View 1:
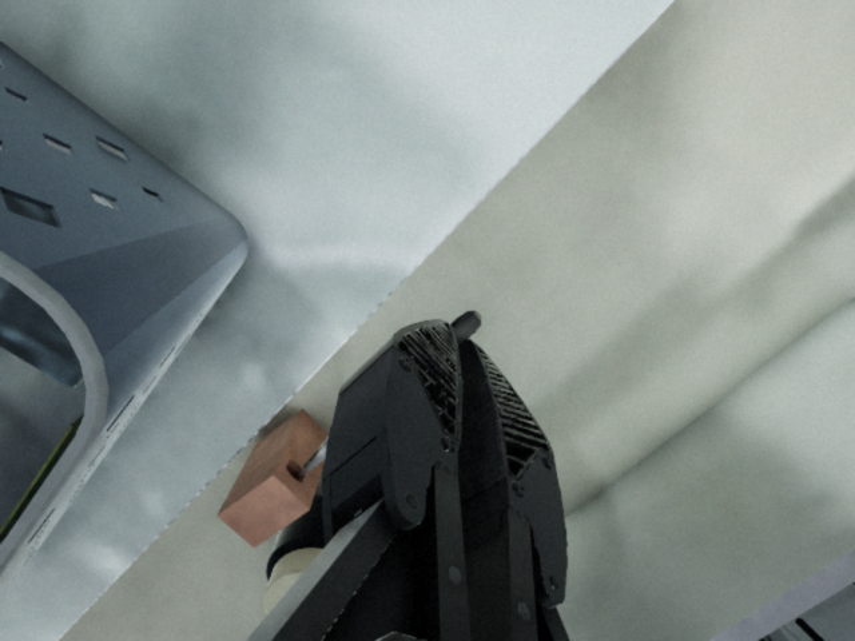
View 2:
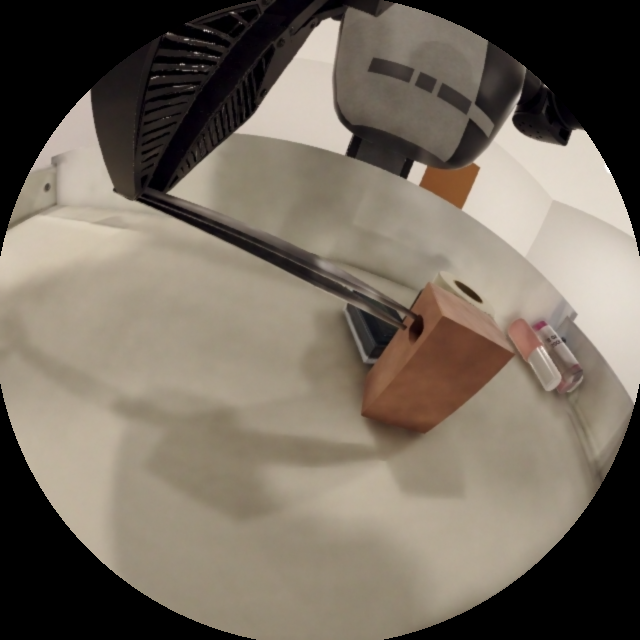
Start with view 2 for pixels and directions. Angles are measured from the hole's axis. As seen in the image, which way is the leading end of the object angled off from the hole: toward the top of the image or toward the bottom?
bottom

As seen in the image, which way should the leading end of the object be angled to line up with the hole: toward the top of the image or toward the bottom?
top

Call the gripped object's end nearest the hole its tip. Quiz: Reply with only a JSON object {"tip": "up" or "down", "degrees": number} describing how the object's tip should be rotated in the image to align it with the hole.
{"tip": "up", "degrees": 5}

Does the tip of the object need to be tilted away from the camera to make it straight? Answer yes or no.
no

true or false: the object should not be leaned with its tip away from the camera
true

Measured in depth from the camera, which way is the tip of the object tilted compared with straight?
Away from the camera

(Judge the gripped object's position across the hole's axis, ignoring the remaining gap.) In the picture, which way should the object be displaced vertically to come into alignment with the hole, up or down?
Down

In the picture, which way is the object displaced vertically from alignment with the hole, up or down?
Up

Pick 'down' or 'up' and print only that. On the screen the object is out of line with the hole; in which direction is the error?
up
